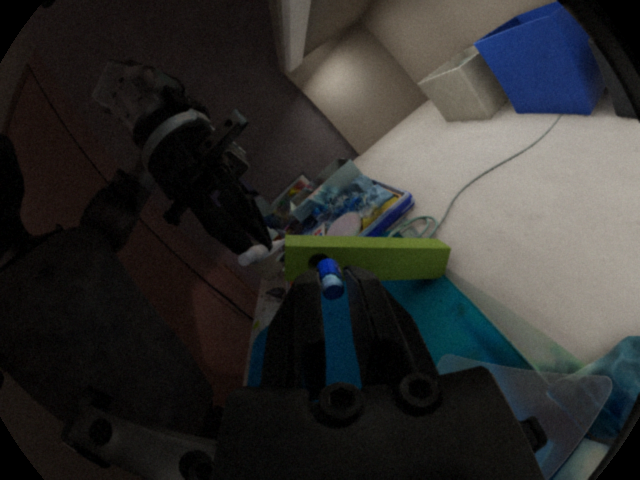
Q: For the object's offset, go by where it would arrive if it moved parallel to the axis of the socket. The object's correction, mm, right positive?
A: -3.5 mm

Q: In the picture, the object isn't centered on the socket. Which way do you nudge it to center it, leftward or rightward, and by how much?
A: Leftward, 3.5 mm

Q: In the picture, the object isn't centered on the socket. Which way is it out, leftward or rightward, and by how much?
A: Rightward, 3.5 mm

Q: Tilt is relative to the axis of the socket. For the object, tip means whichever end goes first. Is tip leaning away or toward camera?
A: toward

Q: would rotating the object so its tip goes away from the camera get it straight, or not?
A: yes

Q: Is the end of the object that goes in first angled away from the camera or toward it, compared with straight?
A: toward

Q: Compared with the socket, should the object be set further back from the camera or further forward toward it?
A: Further back
